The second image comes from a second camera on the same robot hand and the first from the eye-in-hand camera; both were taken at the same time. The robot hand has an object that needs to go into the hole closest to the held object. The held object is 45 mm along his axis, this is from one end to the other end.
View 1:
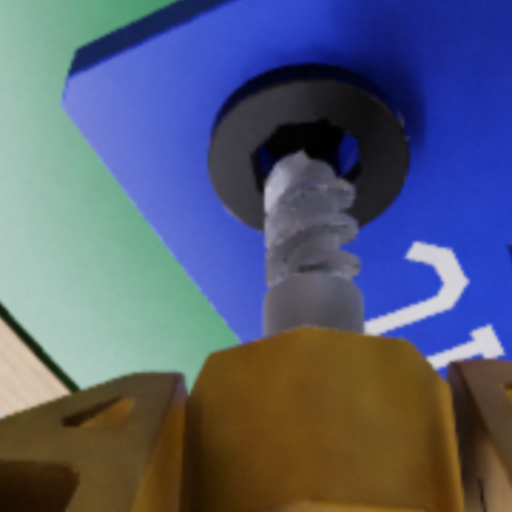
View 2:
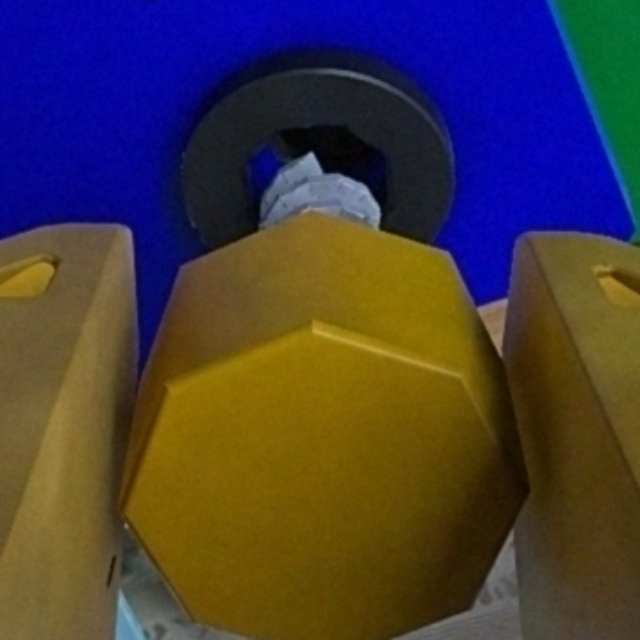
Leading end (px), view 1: (308, 174)
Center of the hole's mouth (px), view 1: (308, 166)
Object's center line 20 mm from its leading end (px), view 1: (314, 321)
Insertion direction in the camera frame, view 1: [0.00, -0.53, 0.85]
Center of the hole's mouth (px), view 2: (318, 188)
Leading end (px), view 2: (319, 204)
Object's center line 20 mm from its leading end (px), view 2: (320, 315)
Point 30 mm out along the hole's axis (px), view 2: (314, 427)
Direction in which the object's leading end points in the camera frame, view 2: [0.00, -0.46, 0.89]
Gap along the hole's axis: 2 mm
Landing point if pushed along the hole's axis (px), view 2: (319, 190)
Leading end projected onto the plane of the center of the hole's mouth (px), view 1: (308, 164)
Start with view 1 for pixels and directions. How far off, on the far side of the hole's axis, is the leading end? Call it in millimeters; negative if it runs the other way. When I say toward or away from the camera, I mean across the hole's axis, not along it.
0
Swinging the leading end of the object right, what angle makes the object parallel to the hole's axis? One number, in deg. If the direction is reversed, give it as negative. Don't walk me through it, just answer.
-1
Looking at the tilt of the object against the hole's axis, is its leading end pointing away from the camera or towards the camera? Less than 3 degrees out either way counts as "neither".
Towards
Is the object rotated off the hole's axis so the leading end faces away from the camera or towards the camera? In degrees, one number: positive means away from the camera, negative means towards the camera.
-11
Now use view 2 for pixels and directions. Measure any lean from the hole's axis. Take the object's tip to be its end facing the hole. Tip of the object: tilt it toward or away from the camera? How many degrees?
Toward, 11°
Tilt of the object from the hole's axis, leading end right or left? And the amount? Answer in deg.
1 degree left
